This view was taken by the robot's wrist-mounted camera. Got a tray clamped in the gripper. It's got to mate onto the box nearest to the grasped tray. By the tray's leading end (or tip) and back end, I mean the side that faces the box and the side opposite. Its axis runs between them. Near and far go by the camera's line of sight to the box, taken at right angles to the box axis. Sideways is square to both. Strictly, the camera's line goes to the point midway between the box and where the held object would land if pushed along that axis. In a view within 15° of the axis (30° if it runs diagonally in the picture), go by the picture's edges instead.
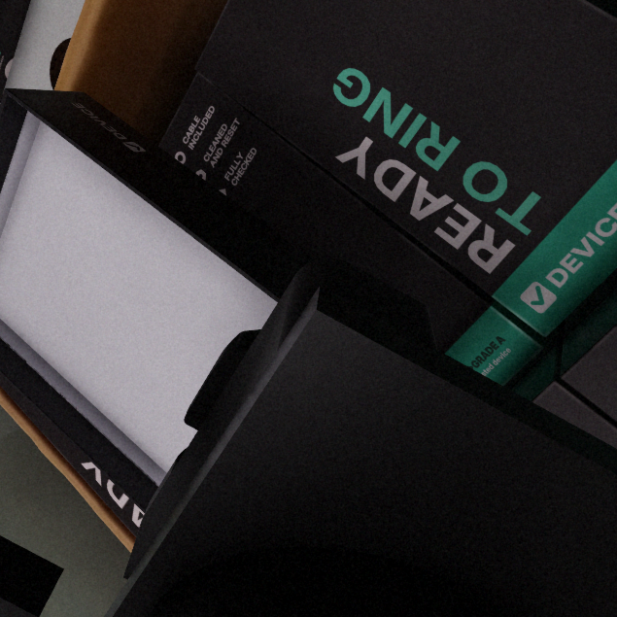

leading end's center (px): [216, 338]
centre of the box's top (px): [291, 280]
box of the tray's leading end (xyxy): [10, 90, 529, 597]
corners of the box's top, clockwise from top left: [196, 68], [546, 348], [387, 495], [111, 232]
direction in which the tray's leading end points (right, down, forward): [0.46, -0.20, 0.87]
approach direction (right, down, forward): [0.48, -0.20, 0.85]
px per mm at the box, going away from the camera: 1.8
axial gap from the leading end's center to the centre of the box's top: 72 mm
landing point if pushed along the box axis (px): [294, 291]
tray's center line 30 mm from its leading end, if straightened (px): [169, 366]
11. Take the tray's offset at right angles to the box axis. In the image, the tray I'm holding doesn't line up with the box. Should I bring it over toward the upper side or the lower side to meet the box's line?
upper
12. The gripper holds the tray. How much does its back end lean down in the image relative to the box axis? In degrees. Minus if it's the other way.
+1
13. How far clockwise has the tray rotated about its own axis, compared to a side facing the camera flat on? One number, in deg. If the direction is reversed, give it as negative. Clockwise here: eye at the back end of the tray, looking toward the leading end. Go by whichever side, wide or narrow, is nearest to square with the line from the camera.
-22
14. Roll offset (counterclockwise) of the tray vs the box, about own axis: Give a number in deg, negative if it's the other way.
+4
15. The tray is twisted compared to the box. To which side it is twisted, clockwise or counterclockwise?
Counterclockwise
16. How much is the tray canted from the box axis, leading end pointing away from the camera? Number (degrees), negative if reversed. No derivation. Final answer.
+1
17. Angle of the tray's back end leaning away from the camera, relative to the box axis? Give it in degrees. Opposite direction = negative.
-1
